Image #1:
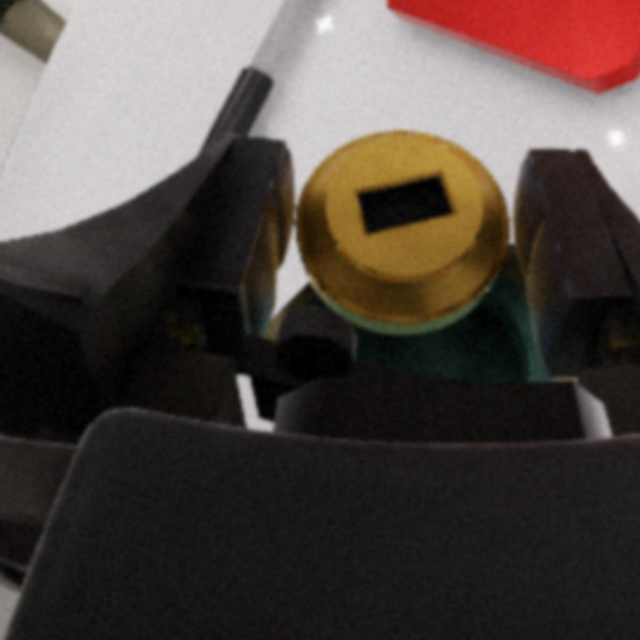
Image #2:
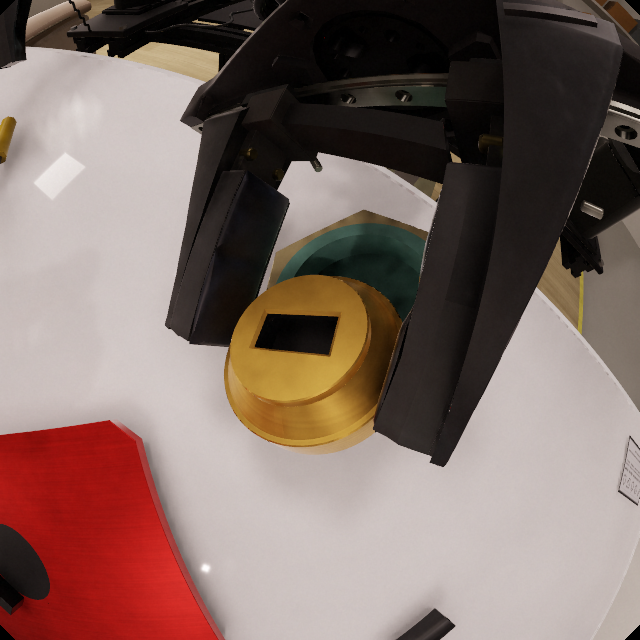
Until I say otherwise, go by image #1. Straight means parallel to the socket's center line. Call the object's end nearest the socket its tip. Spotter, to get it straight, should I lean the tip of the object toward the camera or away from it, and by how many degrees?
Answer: Toward the camera, 5.7°

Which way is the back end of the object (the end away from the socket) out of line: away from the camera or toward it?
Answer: Toward it

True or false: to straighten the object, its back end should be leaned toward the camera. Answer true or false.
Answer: false

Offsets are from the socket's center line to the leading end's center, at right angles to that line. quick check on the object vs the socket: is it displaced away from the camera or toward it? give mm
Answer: away from the camera, 27 mm

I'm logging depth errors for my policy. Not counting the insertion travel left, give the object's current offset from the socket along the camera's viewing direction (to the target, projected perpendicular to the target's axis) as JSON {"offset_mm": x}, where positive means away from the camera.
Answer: {"offset_mm": 27}

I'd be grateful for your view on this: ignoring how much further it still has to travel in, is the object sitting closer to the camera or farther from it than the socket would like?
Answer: farther

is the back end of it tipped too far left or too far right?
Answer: right

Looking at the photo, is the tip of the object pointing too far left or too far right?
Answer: It's pointing too far left.

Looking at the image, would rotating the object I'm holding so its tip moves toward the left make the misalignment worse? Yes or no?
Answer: Yes
